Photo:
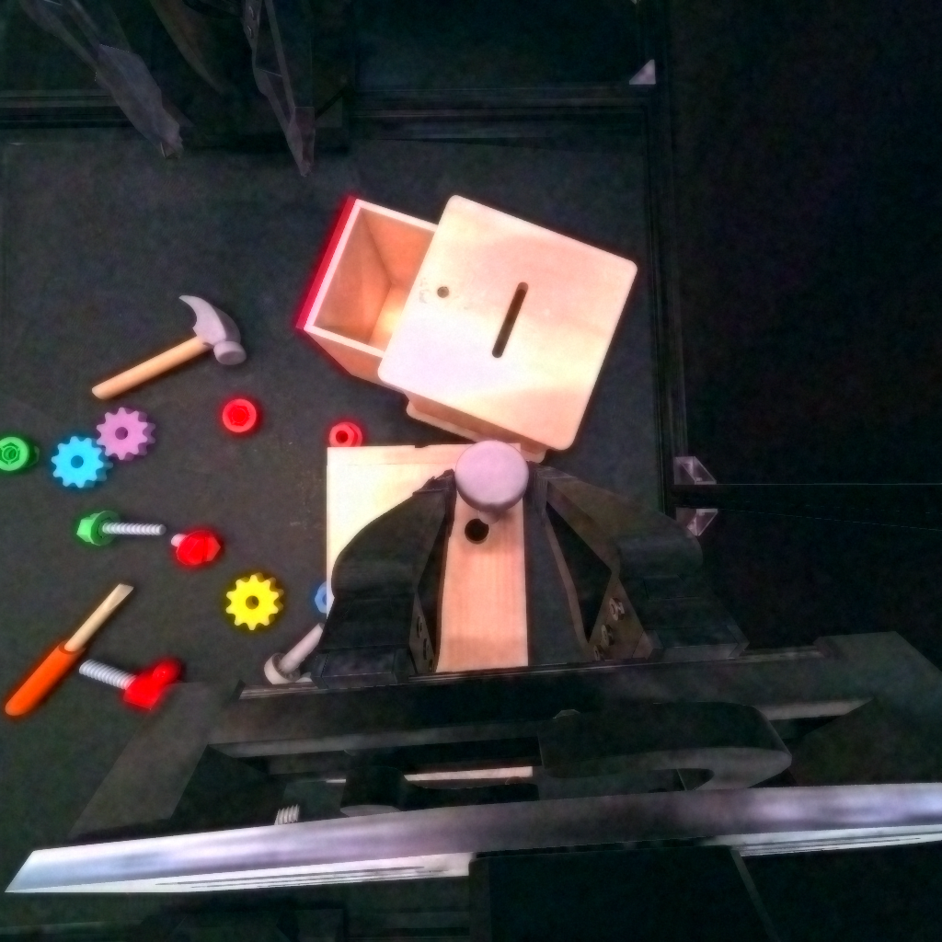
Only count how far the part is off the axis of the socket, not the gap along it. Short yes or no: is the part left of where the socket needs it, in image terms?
No
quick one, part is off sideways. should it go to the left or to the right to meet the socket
to the left
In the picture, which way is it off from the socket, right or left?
right
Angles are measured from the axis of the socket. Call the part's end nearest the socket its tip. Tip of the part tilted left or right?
Right
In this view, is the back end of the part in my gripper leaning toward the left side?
Yes
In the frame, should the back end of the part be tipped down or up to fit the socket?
down
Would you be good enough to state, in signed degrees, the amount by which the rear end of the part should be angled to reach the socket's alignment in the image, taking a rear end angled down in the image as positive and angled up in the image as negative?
+25.8°
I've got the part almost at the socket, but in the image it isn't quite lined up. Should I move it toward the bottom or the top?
bottom
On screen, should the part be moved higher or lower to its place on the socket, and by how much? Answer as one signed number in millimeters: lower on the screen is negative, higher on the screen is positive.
-11.9 mm
